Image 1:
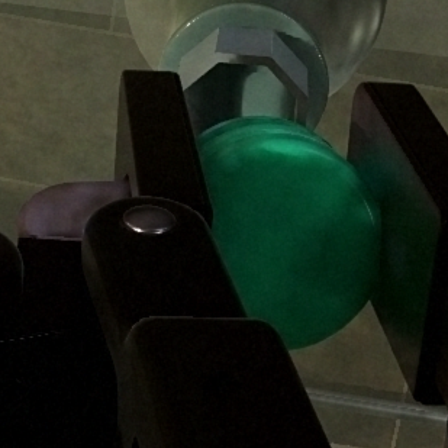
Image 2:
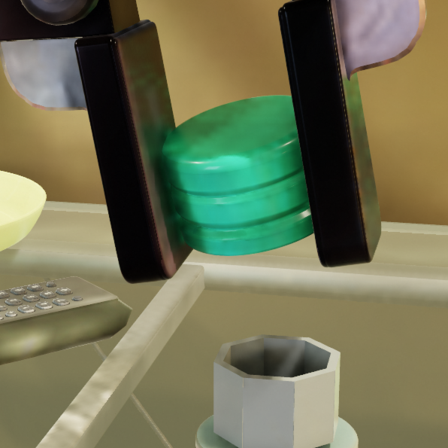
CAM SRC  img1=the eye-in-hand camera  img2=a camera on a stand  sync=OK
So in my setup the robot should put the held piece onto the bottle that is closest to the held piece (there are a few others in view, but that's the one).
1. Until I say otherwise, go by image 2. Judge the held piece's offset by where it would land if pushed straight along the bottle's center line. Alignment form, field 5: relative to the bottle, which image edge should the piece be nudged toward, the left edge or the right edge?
Right edge
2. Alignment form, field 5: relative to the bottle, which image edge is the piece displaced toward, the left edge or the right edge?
Left edge
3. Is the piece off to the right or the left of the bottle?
It's off to the left.
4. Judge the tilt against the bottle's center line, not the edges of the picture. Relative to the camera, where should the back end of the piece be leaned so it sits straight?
Away from the camera
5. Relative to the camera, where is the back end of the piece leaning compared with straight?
Toward the camera
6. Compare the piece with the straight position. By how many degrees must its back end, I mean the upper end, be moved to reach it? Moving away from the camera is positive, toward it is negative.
+9.4°
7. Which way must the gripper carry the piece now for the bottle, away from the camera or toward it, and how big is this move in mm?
Toward the camera, 4.6 mm.
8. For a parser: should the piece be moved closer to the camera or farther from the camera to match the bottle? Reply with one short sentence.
It should be moved closer to the camera.
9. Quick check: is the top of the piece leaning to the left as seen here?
Yes.
